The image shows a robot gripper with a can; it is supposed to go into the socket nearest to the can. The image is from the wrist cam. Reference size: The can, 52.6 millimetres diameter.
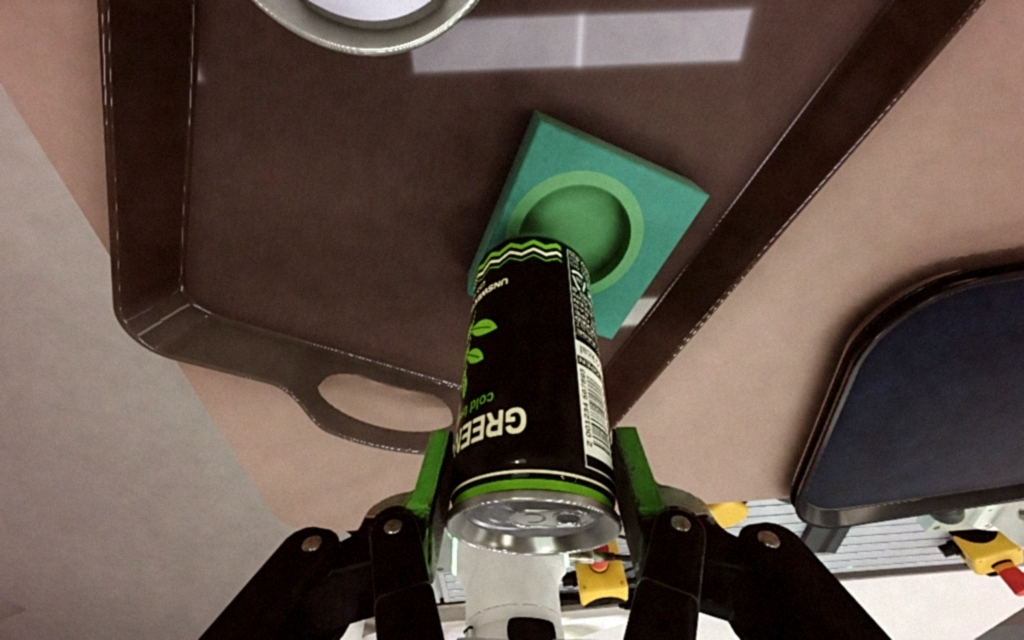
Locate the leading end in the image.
(531, 268)
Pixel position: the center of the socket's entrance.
(574, 240)
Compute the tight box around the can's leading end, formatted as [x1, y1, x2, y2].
[486, 231, 577, 300]
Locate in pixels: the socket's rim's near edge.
(560, 187)
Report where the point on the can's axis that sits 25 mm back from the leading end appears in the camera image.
(532, 305)
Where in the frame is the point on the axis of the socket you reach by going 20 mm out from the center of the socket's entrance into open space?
(582, 260)
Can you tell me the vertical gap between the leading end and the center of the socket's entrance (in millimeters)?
6.0
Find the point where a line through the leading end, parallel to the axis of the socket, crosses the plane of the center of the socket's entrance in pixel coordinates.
(530, 262)
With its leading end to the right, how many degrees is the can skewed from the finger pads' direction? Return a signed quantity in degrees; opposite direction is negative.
0.8
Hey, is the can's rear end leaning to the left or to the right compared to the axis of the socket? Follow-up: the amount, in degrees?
8.6° left
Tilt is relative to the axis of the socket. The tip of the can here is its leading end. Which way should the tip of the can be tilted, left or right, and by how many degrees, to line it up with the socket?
Left, 8.6 degrees
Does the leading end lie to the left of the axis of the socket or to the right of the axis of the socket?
left
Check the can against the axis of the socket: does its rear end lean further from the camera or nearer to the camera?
further
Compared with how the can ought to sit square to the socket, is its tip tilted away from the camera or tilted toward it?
Toward it
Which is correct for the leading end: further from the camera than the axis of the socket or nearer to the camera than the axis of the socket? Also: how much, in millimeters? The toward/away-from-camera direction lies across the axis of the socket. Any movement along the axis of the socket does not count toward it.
4.0 mm further
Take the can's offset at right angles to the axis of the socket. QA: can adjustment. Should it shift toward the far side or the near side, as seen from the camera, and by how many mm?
Near side, 4.0 mm
